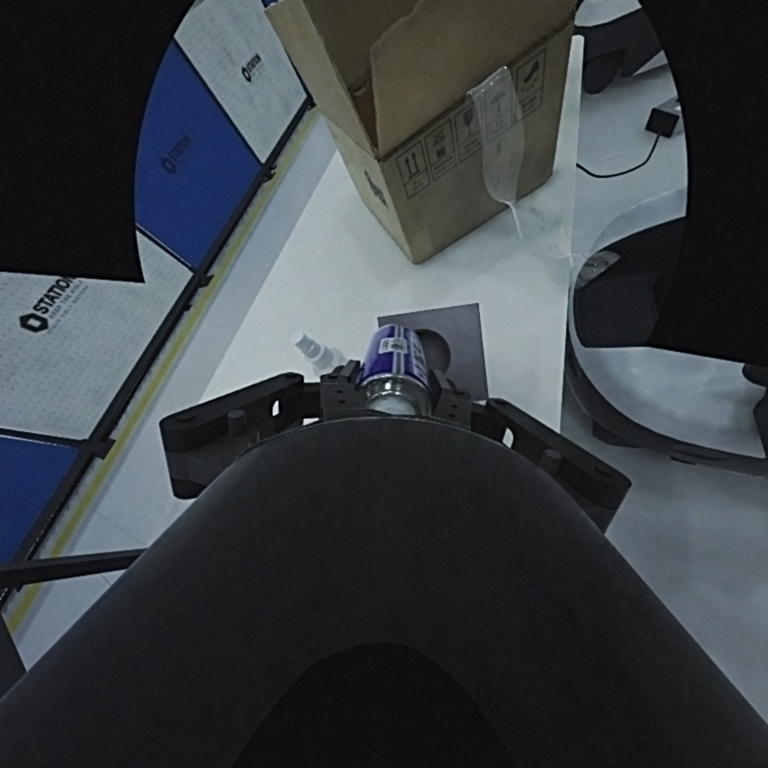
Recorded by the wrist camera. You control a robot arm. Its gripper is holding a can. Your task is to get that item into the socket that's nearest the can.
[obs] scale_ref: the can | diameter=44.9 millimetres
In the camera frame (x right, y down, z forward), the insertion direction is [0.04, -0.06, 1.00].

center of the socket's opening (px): [422, 357]
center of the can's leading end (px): [394, 350]
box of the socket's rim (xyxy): [394, 328, 450, 385]
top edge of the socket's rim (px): [422, 328]
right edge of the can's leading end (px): [421, 350]
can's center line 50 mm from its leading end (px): [393, 377]
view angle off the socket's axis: 6°
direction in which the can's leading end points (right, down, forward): [0.06, -0.48, 0.87]
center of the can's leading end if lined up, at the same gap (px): [424, 356]
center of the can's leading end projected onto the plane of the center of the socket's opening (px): [394, 351]
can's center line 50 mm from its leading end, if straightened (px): [394, 344]

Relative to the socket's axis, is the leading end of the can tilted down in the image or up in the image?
up

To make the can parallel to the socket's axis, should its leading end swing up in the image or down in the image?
down

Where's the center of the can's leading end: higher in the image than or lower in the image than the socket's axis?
higher

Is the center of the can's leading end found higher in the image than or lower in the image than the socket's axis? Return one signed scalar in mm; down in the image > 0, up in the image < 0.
-5.6
